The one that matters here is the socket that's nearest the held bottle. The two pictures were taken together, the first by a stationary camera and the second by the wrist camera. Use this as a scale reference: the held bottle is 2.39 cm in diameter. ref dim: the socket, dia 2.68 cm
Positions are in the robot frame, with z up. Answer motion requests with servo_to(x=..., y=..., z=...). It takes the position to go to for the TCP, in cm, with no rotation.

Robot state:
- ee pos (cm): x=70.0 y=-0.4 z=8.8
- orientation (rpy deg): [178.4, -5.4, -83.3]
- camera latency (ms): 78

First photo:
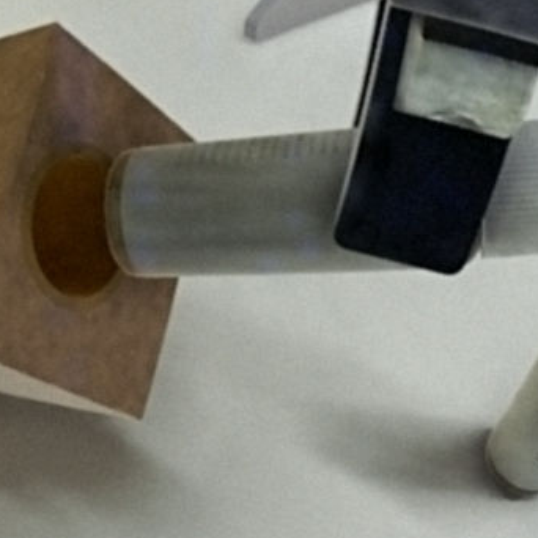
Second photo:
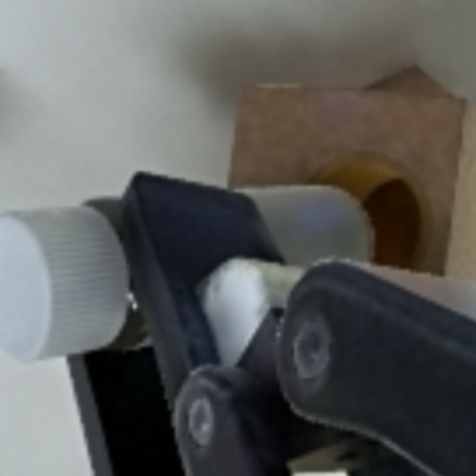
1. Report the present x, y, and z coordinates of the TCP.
x=70.0 y=-0.4 z=8.8
